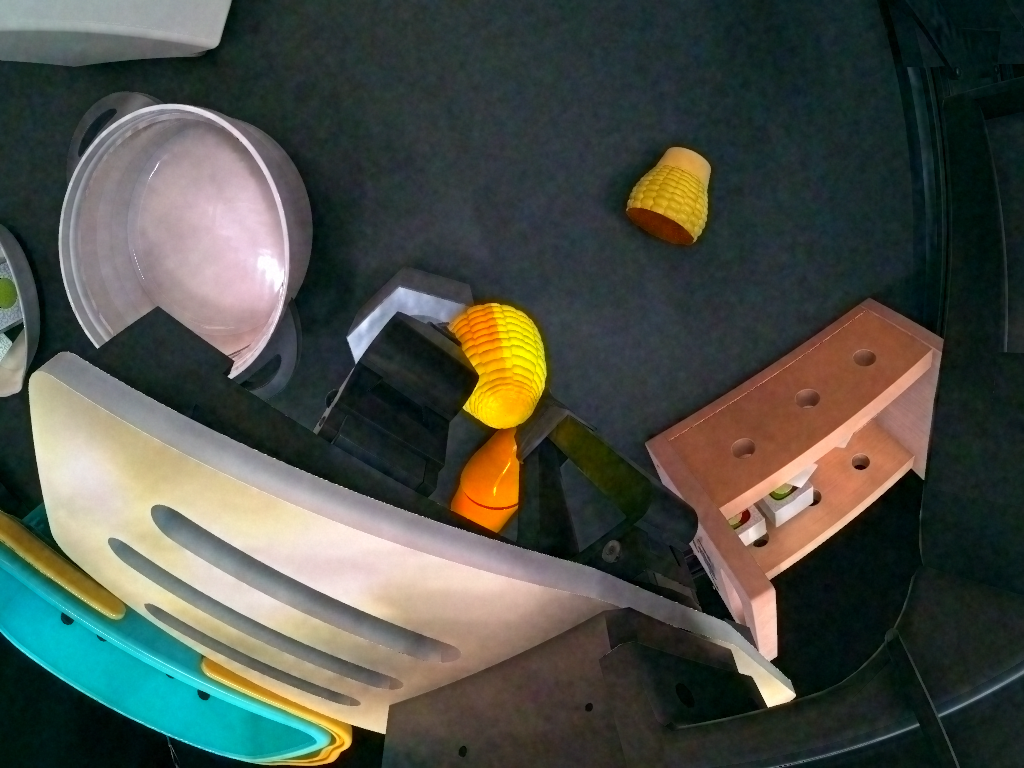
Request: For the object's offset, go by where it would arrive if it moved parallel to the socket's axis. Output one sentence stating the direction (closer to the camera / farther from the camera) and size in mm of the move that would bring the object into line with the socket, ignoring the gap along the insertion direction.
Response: Move it 12.7 mm farther from the camera.

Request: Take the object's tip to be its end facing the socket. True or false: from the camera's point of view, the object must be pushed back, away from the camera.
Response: True

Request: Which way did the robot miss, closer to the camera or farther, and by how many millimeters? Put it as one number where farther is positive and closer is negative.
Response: -12.7 mm

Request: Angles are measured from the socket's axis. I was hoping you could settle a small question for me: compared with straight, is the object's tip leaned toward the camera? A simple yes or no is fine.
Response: Yes

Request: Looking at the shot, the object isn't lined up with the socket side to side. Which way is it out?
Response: Right
